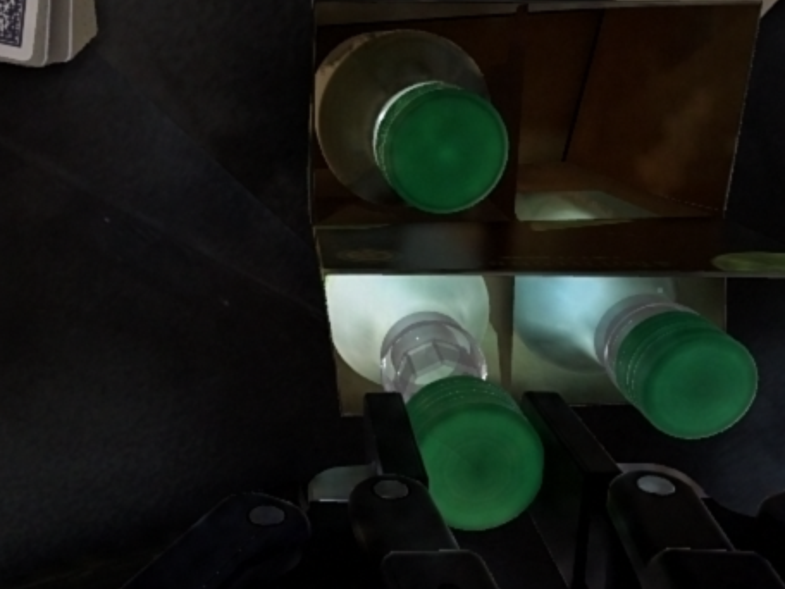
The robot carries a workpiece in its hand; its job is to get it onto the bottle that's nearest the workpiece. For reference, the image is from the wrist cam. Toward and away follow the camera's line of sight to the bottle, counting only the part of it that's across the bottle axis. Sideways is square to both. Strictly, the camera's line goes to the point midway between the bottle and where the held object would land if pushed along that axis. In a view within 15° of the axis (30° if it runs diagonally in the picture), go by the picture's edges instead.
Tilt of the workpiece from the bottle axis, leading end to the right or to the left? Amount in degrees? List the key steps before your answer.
Leading end at (457, 433)
10 mm back along its center line: (467, 452)
If it were straight, that would be at (466, 456)
The difference has a component of 2.2 px to the right
At about 5.4 px/mm, that's 2.2 / 5.4 = 0.4 mm
Its back end leans asin(0.4 / 10) = 2° that way, so its leading end points to the left
So: 2° left
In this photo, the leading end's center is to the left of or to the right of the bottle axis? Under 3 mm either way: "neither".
neither
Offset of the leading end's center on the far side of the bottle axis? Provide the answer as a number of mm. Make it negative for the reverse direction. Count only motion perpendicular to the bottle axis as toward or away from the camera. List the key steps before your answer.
Leading end at (457, 433), bottle at (445, 401)
Gap along the axis ≈ 21.3 mm
Pushed straight on, it lands at (439, 391)
Its miss has a component of 12.1 px nearer to the camera
Scale that way ≈ 4.09 px/mm
Offset = 12.1 / 4.09 = 3.0 mm
So: -3.0
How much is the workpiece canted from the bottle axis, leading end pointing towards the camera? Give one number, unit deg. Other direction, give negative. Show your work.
Leading end at (457, 433)
10 mm back along its center line: (467, 452)
If it were straight, that would be at (466, 456)
The difference has a component of 3.0 px nearer to the camera
At about 4.75 px/mm, that's 3.0 / 4.75 = 0.6 mm
Its back end leans asin(0.6 / 10) = 3° that way, so its leading end points further from the camera
So: -3
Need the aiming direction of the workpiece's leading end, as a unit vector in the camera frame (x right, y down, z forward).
[0.03, -0.25, 0.97]
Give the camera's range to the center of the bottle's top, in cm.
19.5 cm
